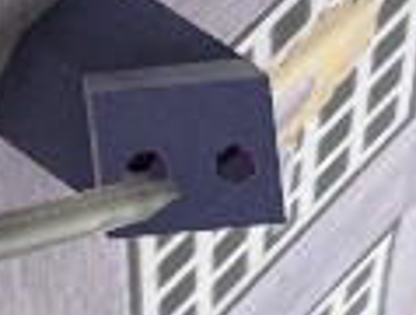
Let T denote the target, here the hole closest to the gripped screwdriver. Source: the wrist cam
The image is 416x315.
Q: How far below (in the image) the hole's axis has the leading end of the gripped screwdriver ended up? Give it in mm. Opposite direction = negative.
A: -1.3
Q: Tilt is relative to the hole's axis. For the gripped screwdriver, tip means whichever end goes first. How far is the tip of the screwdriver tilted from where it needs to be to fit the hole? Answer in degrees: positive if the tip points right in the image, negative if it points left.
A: +25°
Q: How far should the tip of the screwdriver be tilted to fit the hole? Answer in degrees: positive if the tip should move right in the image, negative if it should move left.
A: -25°
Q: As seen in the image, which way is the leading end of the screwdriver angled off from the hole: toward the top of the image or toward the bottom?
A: bottom
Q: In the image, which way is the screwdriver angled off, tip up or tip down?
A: Tip down
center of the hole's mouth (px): (146, 173)
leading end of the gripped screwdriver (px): (172, 190)
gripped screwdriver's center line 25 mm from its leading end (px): (113, 204)
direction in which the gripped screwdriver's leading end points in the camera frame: [0.54, 0.02, 0.84]
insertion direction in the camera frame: [0.14, -0.03, 0.99]
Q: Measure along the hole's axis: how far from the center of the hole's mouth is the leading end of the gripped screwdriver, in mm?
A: Unclear from nearly end-on: roughly 6 to 44 mm. A side view would settle it.
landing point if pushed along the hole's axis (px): (159, 166)
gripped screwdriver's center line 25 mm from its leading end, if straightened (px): (186, 216)
